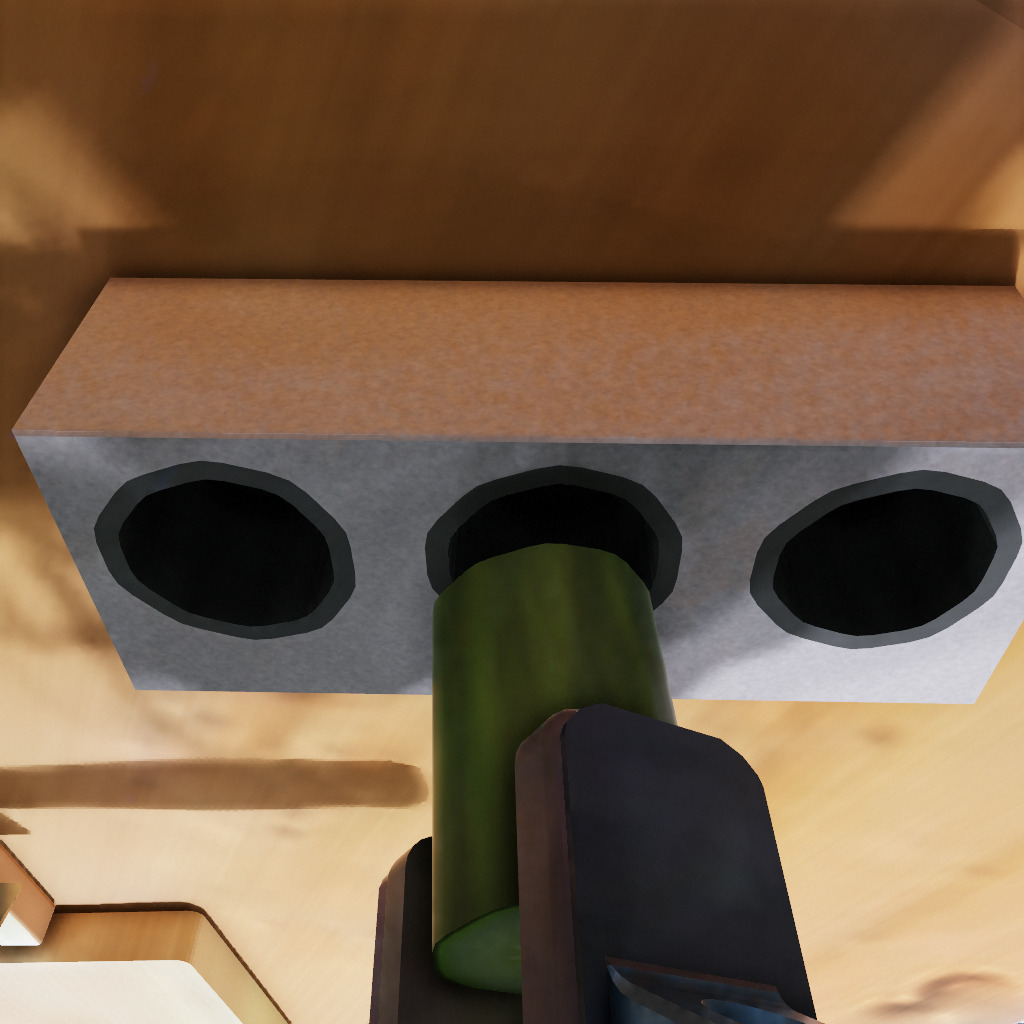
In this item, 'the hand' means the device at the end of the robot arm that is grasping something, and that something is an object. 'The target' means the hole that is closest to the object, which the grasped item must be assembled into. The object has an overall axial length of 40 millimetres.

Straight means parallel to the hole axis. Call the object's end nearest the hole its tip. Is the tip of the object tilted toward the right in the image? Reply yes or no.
no

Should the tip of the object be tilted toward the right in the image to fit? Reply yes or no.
yes

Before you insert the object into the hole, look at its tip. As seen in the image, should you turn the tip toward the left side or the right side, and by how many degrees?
The right side, 5 degrees

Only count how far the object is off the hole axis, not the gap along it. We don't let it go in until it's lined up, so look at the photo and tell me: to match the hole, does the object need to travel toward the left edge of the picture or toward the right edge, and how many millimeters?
Toward the right edge, 1.6 mm

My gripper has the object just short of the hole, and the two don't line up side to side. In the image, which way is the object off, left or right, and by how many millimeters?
Left, 1.6 mm
